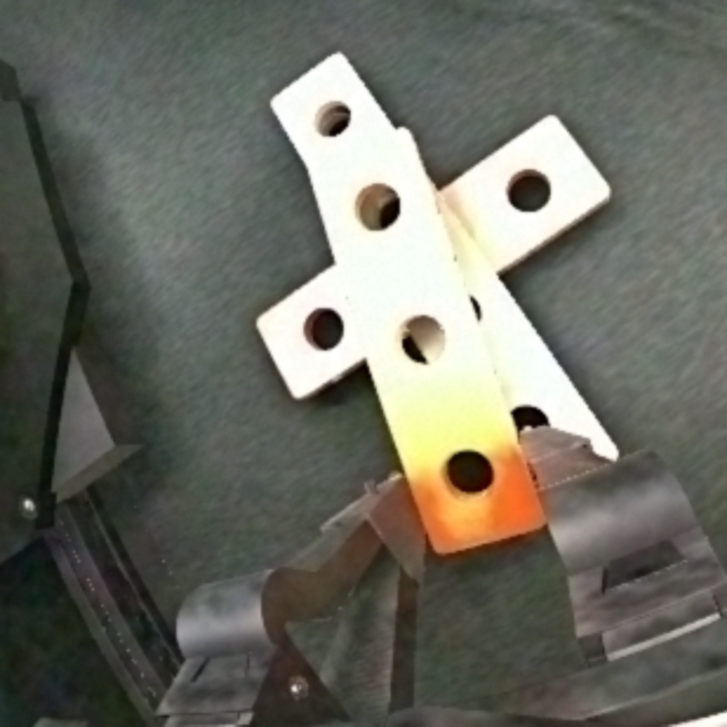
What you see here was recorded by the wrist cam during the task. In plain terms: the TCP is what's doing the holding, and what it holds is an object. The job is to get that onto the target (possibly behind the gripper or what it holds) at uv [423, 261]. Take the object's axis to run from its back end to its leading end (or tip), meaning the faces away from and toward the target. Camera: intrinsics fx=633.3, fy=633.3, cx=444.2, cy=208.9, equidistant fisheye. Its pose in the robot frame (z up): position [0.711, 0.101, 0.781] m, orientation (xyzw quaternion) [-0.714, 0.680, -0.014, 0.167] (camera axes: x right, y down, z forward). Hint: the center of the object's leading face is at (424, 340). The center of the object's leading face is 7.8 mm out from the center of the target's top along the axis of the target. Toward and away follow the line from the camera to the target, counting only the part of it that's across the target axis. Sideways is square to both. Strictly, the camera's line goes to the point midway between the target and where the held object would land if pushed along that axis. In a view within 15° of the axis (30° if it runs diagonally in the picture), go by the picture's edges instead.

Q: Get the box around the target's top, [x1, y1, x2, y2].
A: [266, 48, 625, 519]

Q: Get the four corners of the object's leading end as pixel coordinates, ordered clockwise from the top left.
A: (313, 170), (411, 129), (549, 519), (439, 550)

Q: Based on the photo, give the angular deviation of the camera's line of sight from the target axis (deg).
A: 17°

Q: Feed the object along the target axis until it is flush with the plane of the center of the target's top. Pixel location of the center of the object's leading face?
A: (431, 342)

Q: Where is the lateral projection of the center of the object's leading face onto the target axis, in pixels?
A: (416, 255)

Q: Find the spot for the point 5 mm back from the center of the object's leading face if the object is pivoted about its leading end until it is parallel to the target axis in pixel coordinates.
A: (419, 339)

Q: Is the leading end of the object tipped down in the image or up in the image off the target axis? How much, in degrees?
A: up, 3°

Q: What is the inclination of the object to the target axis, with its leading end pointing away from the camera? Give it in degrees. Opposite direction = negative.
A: 3

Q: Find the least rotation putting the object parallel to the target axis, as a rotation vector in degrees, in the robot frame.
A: [-2, 5, 0]

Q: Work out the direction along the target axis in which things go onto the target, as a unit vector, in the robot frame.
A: [0.00, 0.00, -1.00]

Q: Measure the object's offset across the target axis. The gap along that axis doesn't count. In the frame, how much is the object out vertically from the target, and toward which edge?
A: 18.8 mm, toward the bottom edge

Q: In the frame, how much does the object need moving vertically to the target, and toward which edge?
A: 18.8 mm, toward the top edge

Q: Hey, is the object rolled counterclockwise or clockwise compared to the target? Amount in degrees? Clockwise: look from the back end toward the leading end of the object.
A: clockwise, 15°

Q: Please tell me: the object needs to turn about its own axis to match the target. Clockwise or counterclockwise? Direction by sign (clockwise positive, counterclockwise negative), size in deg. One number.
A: -15

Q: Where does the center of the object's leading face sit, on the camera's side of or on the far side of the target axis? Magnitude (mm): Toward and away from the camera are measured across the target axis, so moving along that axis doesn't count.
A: camera's side, 12.4 mm

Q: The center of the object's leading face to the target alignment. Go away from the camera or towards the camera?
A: away
